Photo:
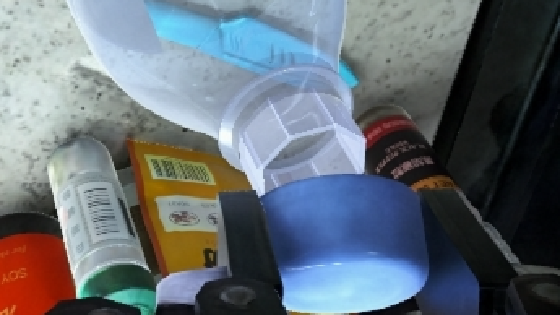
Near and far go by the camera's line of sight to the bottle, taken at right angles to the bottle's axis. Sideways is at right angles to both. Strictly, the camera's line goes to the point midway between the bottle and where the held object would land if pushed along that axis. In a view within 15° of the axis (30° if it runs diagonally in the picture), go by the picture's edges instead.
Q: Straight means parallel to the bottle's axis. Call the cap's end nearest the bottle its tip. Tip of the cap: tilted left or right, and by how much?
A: Right by 20°

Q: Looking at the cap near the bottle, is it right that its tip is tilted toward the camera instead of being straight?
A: Yes

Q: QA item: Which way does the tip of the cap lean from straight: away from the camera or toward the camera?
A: The tip leans 11° toward the camera.

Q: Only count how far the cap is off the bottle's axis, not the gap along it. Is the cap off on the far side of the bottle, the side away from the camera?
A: No

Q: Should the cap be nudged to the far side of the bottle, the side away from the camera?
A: Yes

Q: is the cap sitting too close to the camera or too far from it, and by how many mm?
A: too close to the camera, 14.3 mm
